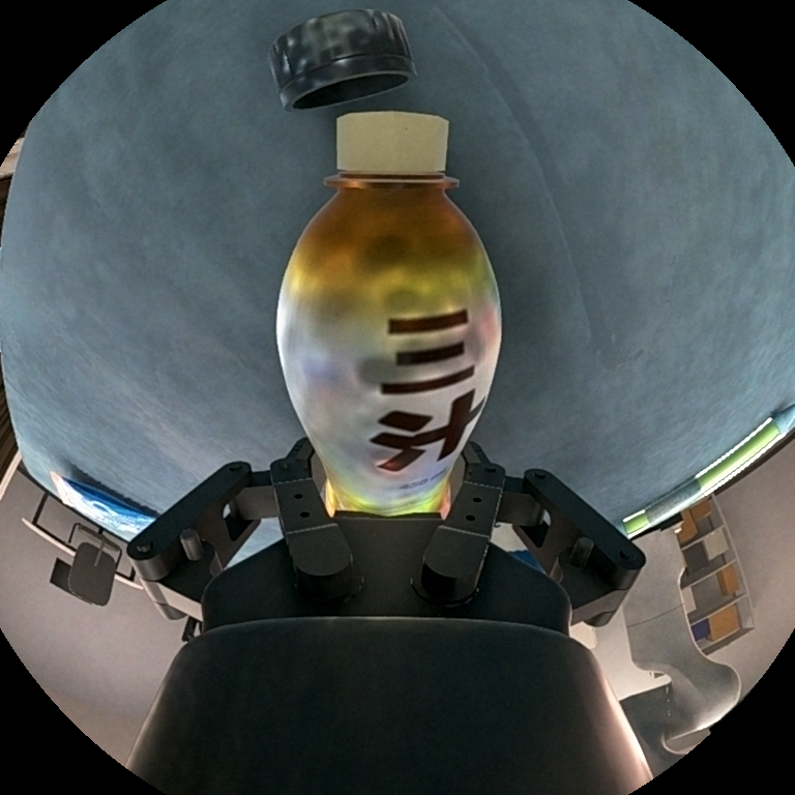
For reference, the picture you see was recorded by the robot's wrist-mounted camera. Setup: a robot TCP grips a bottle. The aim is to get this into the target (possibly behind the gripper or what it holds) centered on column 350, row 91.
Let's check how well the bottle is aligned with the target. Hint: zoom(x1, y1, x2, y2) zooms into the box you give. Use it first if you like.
zoom(160, 0, 630, 470)
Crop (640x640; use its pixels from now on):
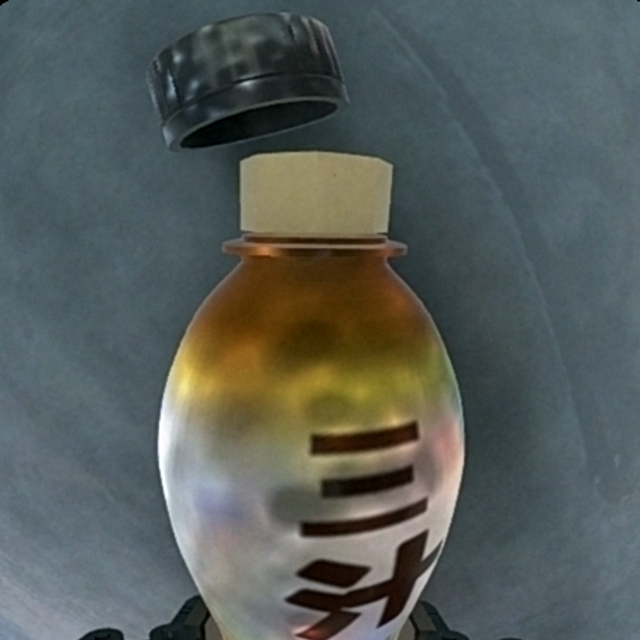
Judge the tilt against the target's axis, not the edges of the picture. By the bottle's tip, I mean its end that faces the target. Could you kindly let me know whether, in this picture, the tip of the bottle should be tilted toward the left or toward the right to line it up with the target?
The tip should be tilted toward the left.
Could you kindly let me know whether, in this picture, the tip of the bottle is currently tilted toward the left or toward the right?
The tip is tilted toward the right.
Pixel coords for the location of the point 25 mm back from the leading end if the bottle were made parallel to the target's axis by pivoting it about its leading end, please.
[346, 288]
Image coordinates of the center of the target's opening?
[258, 123]
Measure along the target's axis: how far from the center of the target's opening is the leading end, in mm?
9 mm
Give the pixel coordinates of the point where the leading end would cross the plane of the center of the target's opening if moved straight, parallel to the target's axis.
[305, 113]
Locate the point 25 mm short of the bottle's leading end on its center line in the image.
[313, 290]
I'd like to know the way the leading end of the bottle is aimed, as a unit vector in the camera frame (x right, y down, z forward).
[0.03, -0.71, -0.70]
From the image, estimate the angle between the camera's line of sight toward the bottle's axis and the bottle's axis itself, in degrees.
83.9
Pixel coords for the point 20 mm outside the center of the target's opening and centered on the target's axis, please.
[285, 225]
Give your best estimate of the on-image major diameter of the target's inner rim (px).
162
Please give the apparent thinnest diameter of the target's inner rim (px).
29
